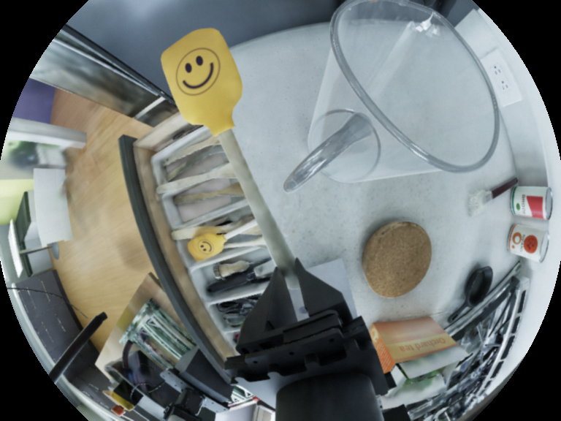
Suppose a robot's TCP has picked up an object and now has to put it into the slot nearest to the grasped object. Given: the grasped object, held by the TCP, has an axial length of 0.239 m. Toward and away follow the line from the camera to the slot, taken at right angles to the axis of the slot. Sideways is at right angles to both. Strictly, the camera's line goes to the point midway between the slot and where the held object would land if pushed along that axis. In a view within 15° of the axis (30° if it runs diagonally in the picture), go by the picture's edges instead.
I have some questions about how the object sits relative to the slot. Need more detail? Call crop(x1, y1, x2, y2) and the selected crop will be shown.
crop(250, 230, 350, 330)
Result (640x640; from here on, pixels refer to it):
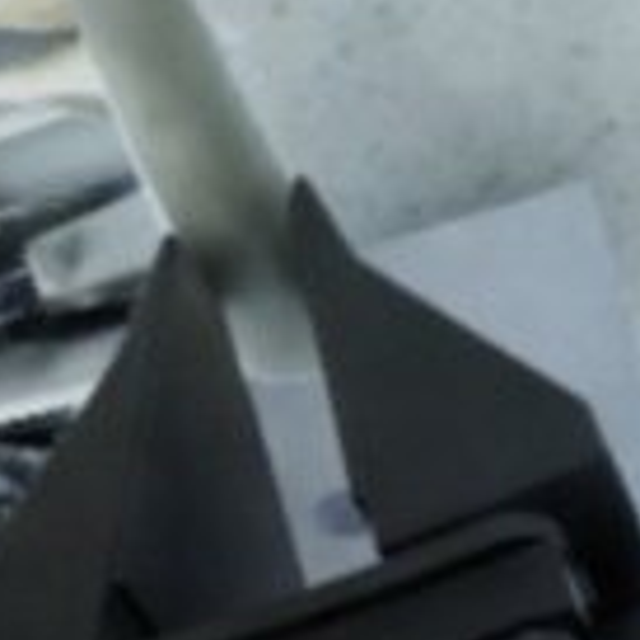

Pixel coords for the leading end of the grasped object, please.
[312, 366]

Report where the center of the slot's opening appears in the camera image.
[375, 506]

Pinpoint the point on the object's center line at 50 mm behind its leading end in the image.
[181, 108]

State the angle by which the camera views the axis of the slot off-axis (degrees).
34°

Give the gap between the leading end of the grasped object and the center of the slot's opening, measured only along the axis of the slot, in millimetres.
33.5 mm

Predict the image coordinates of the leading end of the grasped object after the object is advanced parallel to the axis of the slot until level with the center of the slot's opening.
[378, 476]

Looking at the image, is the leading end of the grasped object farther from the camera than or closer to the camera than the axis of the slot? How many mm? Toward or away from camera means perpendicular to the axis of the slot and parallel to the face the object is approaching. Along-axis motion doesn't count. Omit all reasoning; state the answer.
Farther, 5.0 mm

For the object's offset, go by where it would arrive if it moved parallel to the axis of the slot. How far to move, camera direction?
5.0 mm toward the camera.

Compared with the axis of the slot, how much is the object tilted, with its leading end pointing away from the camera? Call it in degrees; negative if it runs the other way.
-6

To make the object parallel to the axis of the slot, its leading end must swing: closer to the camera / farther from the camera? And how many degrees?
Farther, 6°

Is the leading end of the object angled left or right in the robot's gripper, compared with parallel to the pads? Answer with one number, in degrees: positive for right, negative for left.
-4

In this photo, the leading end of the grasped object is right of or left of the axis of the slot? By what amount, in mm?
Right, 3.0 mm

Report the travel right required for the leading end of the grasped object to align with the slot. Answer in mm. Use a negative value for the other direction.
-3.0
